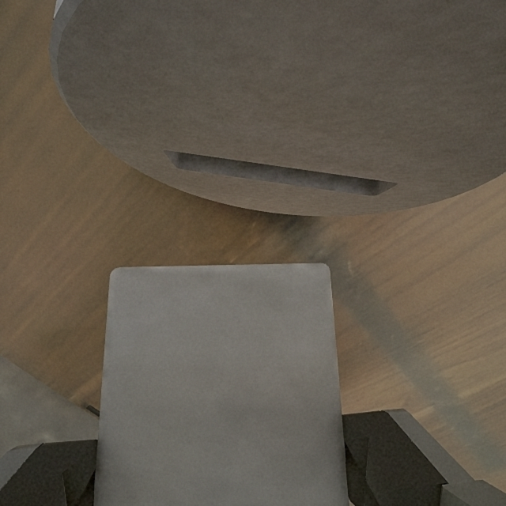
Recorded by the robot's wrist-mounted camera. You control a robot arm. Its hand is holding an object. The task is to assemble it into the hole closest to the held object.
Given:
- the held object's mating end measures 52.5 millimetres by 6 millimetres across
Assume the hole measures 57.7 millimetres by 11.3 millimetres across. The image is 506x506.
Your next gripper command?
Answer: Swing the object's rear end 8 degrees to the left and 5 degrees away from the viewer, pivoting on its leading end. Turn it 6 degrees anticlockwise, as seen from its rear end. Shift the object 9.8 mm to the right and 2.9 mm away from the viewer. Then guide it straight in.
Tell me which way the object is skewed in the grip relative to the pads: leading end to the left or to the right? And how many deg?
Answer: Right, 1 degree
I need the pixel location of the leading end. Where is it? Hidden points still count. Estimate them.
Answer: (227, 262)
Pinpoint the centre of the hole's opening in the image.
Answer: (278, 175)
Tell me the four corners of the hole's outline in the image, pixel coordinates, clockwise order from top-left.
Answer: (161, 149), (400, 183), (374, 196), (176, 168)
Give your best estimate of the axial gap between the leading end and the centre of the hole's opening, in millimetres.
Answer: 24.7 mm
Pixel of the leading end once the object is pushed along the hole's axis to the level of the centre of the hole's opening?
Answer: (241, 165)
